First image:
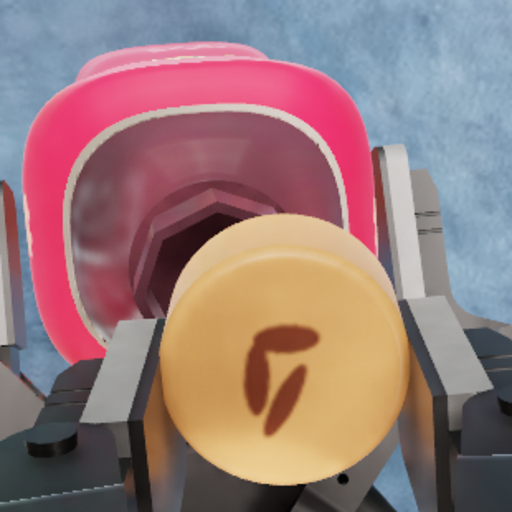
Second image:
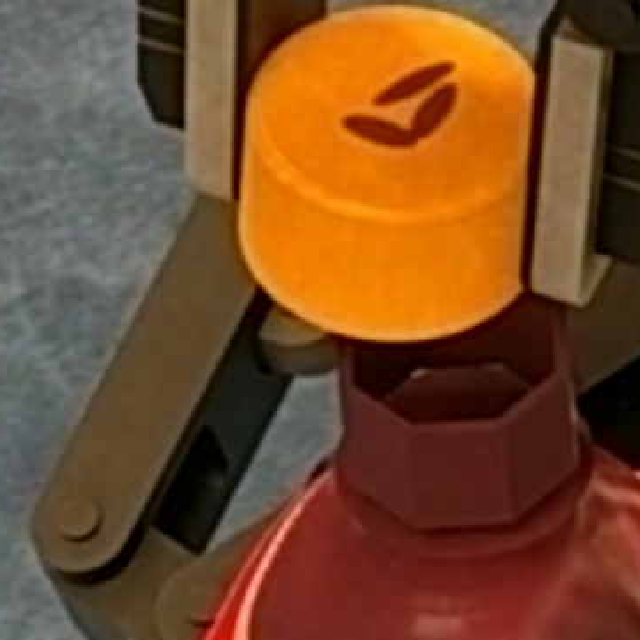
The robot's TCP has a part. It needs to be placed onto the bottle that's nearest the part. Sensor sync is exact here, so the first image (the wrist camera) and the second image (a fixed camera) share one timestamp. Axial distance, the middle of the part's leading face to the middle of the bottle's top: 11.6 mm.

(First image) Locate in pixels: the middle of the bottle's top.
(224, 290)
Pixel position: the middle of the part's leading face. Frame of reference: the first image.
(284, 326)
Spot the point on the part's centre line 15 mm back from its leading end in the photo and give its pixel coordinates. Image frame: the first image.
(284, 362)
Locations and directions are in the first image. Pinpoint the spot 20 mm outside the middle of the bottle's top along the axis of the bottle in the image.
(234, 324)
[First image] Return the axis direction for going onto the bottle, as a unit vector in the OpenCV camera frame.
[-0.15, -0.17, 0.97]
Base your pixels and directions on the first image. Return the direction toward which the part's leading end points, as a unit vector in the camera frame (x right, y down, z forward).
[-0.04, -0.22, 0.98]
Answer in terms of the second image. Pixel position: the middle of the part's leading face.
(390, 232)
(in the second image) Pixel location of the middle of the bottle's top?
(452, 347)
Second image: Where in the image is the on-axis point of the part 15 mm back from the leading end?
(396, 127)
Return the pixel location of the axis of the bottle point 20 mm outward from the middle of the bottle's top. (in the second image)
(438, 209)
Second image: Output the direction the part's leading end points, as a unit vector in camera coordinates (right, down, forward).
[-0.03, 0.70, 0.71]
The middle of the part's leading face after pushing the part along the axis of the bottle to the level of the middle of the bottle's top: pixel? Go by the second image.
(399, 312)
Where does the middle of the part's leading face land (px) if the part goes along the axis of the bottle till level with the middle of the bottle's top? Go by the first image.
(274, 306)
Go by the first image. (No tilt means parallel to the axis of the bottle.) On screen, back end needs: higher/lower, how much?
Higher, 3°
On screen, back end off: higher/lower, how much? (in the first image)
Lower, 3°
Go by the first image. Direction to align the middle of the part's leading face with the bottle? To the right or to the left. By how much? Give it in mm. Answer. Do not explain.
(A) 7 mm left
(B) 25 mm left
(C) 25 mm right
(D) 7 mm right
A
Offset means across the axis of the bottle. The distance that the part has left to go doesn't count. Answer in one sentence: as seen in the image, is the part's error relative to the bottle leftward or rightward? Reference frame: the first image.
Its error is rightward.
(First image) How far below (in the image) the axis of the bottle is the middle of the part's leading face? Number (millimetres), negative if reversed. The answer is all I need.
2
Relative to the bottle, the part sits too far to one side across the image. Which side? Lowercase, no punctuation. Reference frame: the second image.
left
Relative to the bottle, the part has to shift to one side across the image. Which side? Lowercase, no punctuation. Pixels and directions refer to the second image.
right
